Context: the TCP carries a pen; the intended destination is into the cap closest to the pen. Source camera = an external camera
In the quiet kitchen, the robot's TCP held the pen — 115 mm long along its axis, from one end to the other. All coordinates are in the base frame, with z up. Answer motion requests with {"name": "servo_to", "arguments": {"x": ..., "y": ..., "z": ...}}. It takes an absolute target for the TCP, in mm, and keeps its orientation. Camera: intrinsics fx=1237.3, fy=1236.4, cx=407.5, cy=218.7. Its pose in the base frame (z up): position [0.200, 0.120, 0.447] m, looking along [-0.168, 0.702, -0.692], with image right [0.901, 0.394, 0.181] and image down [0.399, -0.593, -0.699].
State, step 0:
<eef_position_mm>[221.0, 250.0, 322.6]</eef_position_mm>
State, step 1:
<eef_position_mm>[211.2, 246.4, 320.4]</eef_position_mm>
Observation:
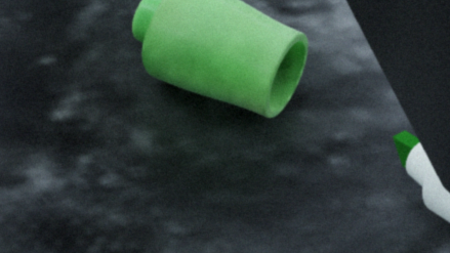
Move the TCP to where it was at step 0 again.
{"name": "servo_to", "arguments": {"x": 221.0, "y": 250.0, "z": 322.6}}

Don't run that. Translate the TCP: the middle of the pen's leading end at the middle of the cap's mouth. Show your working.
Now at [211.2, 246.4, 320.4]
Move by [-23.2, 5.3, -1.3]
x: 211.2 - 23.2 = 188.0
y: 246.4 + 5.3 = 251.7
z: 320.4 - 1.3 = 319.1
Final answer: {"name": "servo_to", "arguments": {"x": 188.0, "y": 251.7, "z": 319.1}}
